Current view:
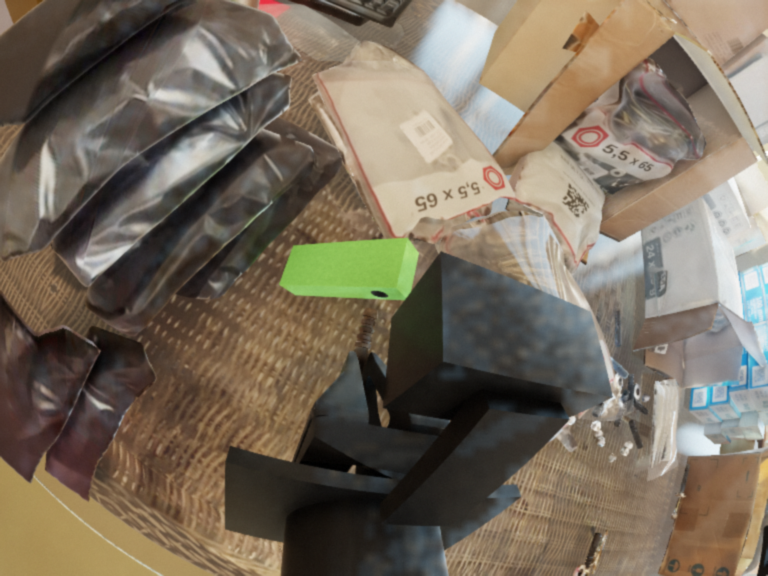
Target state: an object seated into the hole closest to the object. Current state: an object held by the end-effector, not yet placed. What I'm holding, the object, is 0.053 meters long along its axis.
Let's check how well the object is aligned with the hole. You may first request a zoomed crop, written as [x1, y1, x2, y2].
[320, 260, 450, 390]
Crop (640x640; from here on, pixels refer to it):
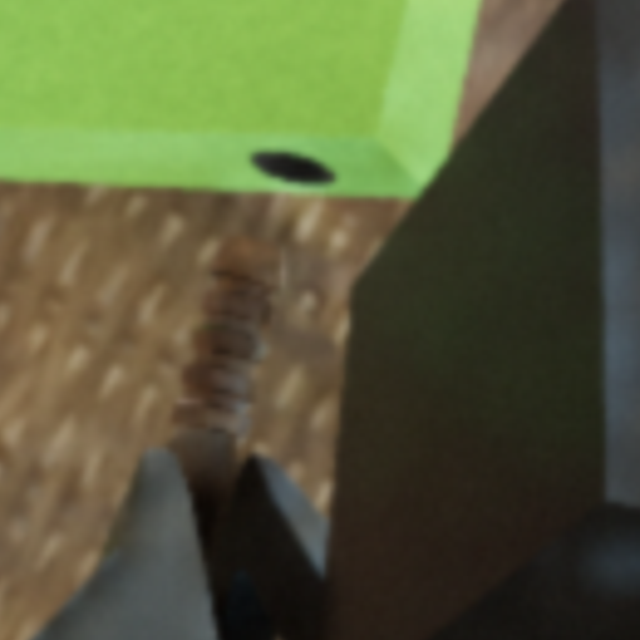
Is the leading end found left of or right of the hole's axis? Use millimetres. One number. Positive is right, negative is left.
-2.4
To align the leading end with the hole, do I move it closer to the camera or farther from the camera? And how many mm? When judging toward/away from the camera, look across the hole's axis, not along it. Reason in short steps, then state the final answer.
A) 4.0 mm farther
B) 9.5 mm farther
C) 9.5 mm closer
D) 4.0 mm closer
Leading end at (254, 241), hole at (292, 168)
Gap along the axis ≈ 13.6 mm
Pushed straight in, it lands at (280, 139)
Its miss has a component of 25.3 px closer to the camera
Scale that way ≈ 2.65 px/mm
Offset = 25.3 / 2.65 = 9.5 mm
So: B
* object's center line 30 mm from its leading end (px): (195, 481)
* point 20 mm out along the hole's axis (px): (256, 313)
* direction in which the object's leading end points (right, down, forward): [0.23, -0.94, 0.26]
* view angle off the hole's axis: 71°
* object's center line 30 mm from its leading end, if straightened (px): (195, 479)
